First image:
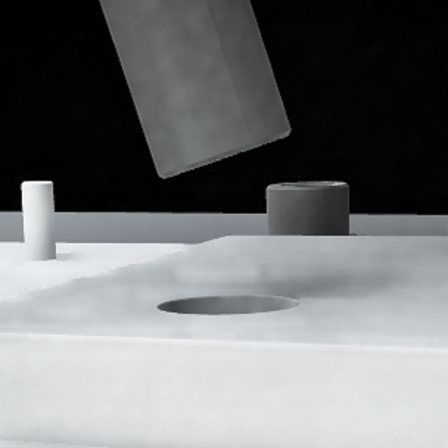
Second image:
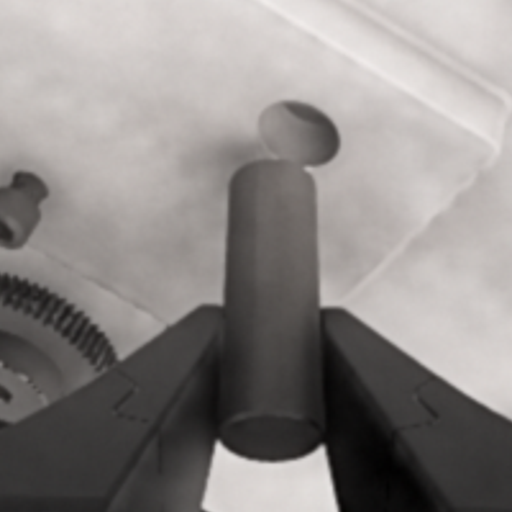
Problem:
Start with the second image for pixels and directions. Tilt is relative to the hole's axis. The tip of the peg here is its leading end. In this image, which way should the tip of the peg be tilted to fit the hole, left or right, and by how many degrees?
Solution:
Right, 17 degrees
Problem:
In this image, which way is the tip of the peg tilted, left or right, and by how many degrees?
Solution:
Left, 17 degrees
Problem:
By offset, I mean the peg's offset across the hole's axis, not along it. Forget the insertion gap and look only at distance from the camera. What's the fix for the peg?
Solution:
Move it away from the camera.
